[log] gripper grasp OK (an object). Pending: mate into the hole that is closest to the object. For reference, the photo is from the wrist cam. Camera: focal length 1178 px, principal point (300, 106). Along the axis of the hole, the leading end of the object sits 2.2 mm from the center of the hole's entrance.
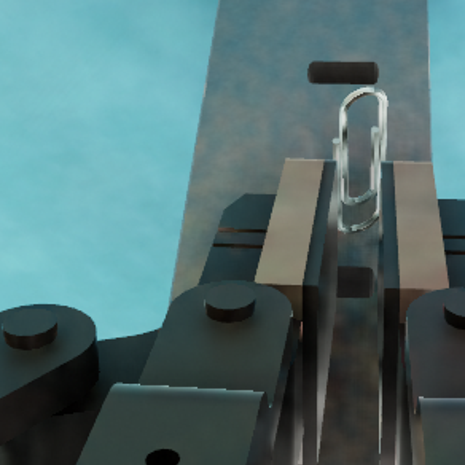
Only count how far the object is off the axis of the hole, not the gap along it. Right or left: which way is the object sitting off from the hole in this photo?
right

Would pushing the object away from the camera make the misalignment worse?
Yes

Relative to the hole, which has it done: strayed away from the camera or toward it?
away

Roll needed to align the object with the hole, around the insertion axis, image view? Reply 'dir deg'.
cw 23

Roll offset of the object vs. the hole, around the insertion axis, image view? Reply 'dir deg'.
ccw 23

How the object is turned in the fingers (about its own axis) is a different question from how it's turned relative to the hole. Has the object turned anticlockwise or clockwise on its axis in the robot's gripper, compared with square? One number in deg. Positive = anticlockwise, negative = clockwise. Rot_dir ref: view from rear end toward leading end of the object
23

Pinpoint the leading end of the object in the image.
(359, 230)

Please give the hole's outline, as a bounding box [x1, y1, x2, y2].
[289, 265, 375, 298]

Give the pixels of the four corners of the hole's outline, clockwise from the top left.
(292, 265), (375, 267), (374, 298), (289, 296)

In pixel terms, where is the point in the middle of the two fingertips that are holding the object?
(357, 250)

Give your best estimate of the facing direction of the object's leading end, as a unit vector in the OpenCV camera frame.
[0.03, 0.70, 0.72]

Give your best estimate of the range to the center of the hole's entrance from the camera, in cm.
16.5 cm

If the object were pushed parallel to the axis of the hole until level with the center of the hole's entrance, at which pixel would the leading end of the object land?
(359, 240)

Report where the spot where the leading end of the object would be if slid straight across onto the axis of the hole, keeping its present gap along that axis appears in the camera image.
(332, 272)

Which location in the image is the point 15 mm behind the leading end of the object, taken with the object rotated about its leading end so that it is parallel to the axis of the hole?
(358, 159)
